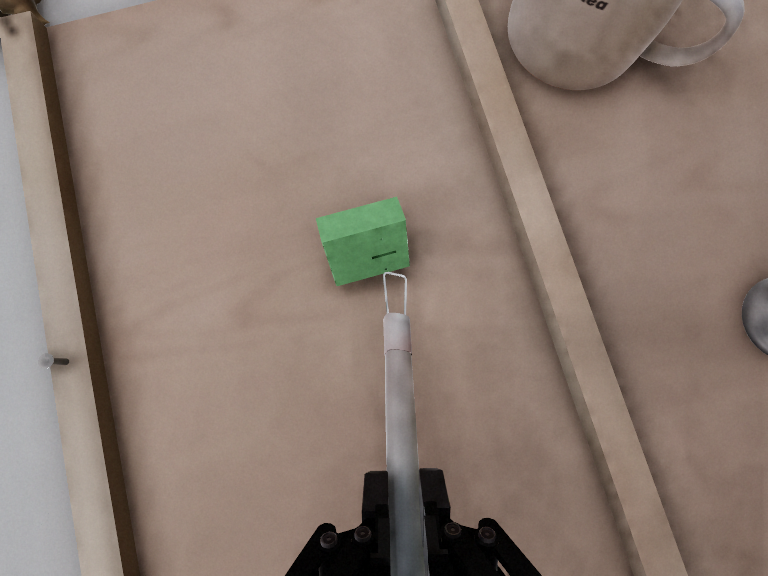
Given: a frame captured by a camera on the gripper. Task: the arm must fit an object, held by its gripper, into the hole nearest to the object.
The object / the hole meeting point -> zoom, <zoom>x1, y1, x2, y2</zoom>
<zoom>340, 230, 460, 350</zoom>
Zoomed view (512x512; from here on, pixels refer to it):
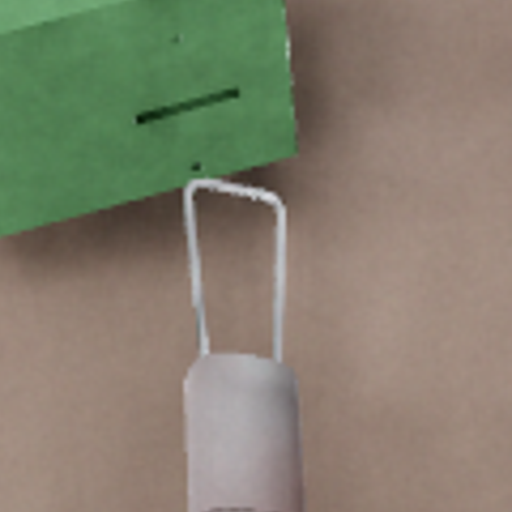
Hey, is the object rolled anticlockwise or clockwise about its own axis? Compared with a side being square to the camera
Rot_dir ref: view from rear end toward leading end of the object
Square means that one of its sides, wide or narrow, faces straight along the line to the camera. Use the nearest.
clockwise
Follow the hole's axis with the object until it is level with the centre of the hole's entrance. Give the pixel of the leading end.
[202, 91]
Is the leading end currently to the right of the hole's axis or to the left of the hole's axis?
right
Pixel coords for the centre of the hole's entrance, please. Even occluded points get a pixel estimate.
[186, 106]
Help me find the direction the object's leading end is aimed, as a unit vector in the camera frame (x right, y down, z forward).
[-0.02, -0.77, 0.64]
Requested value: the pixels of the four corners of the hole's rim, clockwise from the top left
[131, 116], [240, 86], [241, 96], [133, 126]
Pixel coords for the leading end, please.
[234, 184]
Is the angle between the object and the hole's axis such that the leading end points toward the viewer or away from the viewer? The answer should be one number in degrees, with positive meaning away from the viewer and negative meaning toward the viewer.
9.1
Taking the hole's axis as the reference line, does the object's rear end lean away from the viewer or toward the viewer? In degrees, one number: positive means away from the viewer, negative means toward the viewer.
-9.1
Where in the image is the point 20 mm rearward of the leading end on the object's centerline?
[239, 318]
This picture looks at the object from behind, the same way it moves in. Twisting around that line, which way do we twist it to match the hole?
Counterclockwise.
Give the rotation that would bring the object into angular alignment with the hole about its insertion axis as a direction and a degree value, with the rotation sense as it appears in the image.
anticlockwise 24.3 deg
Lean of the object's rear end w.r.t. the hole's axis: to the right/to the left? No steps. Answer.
left
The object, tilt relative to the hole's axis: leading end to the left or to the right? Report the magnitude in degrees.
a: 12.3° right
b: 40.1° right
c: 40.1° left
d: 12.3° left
a
